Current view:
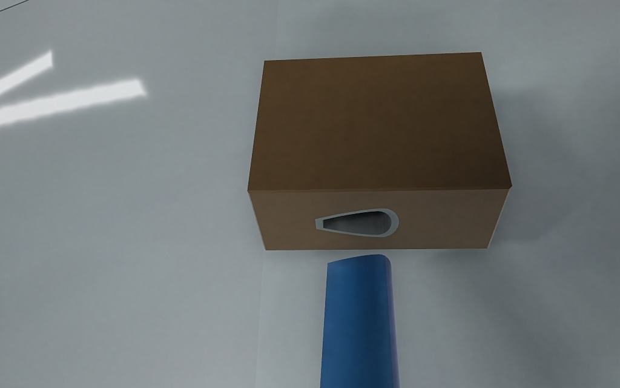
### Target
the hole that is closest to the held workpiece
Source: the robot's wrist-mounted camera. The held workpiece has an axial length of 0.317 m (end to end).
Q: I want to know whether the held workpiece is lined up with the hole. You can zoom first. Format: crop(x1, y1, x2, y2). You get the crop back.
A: crop(200, 78, 510, 388)
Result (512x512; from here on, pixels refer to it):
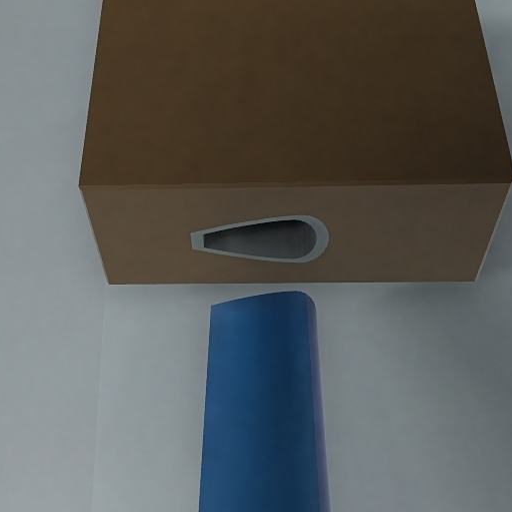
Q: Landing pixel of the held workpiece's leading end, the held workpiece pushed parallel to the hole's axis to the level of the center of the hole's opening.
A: (262, 233)
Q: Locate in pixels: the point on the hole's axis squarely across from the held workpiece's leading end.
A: (261, 319)
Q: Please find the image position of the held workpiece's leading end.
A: (263, 313)
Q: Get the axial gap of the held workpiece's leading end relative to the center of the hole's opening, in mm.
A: 11.8
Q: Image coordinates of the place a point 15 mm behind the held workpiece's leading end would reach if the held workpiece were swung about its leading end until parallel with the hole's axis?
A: (265, 429)
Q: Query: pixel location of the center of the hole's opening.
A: (259, 240)
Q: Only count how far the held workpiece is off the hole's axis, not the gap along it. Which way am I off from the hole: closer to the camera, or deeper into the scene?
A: Closer to the camera.
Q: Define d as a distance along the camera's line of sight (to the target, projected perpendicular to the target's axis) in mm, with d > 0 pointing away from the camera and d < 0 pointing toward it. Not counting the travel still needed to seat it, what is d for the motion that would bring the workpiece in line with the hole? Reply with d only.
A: 1.6
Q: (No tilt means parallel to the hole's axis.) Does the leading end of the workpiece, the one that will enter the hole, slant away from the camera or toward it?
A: away
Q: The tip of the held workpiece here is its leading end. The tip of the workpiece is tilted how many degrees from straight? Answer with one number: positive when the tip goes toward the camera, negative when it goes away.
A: -17°
